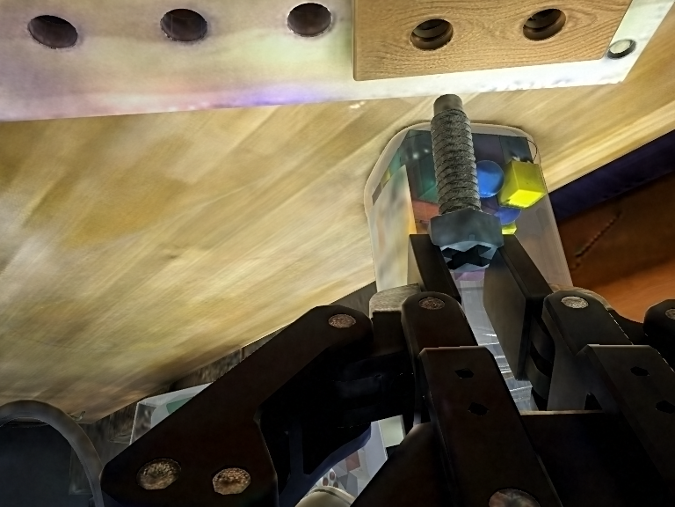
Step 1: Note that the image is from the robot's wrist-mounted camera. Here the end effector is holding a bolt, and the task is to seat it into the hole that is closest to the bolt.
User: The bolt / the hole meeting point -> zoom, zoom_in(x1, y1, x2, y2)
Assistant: zoom_in(260, 0, 590, 330)
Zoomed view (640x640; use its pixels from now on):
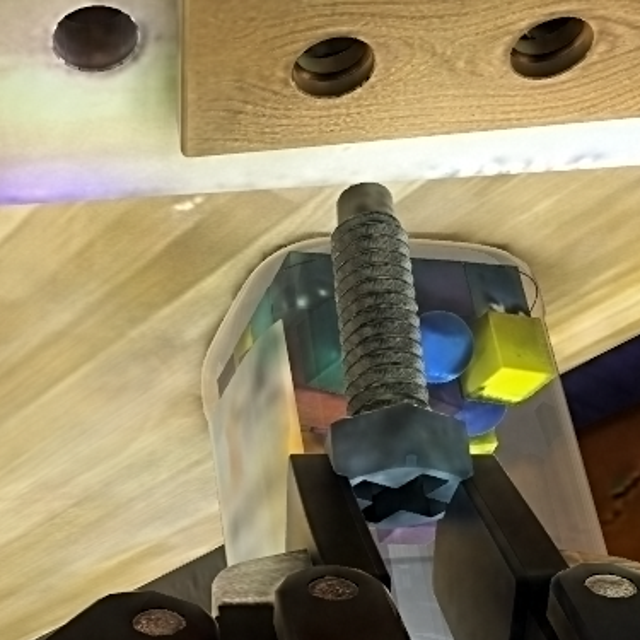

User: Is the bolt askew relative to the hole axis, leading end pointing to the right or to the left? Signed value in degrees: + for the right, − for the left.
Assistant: +4

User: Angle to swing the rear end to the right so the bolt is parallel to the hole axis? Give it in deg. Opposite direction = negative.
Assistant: +4

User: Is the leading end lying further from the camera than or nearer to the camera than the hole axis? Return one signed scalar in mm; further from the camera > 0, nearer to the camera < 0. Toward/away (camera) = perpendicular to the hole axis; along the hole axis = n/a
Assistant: -5.3

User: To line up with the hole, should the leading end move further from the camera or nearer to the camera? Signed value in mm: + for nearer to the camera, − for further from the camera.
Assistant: -5.3

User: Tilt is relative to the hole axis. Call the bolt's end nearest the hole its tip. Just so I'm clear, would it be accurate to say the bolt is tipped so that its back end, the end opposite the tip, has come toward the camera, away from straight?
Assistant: Yes

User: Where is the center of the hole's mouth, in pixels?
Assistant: (334, 68)

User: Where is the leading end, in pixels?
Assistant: (364, 198)

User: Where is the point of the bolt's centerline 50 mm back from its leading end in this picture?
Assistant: (396, 494)

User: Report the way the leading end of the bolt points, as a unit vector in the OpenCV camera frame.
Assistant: [-0.01, -0.89, 0.45]

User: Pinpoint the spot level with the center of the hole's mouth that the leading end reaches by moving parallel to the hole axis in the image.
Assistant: (332, 45)
